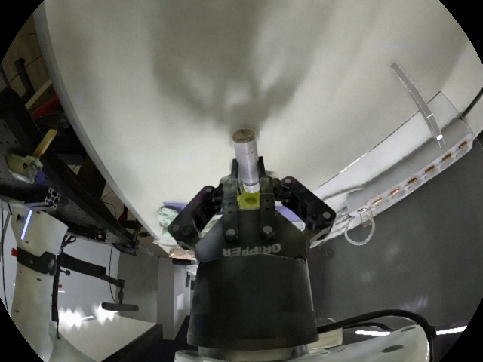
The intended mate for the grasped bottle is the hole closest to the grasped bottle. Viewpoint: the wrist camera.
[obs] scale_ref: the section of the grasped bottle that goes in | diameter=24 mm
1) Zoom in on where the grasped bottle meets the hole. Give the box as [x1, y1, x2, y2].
[200, 120, 300, 220]
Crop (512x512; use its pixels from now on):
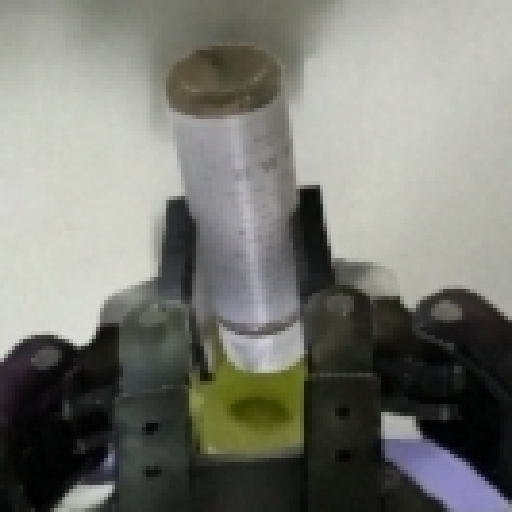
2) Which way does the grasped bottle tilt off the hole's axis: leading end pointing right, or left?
right
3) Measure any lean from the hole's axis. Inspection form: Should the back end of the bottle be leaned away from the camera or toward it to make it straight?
The back end should be leaned 13° toward the camera.
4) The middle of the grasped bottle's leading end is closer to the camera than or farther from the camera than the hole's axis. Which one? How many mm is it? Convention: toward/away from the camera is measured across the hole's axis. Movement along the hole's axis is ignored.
0 mm
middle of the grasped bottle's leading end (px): (266, 343)
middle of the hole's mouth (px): (261, 385)
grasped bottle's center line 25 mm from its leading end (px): (254, 267)
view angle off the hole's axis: 27 degrees
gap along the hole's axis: 23 mm
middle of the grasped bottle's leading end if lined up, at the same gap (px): (265, 343)
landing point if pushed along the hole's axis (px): (262, 385)
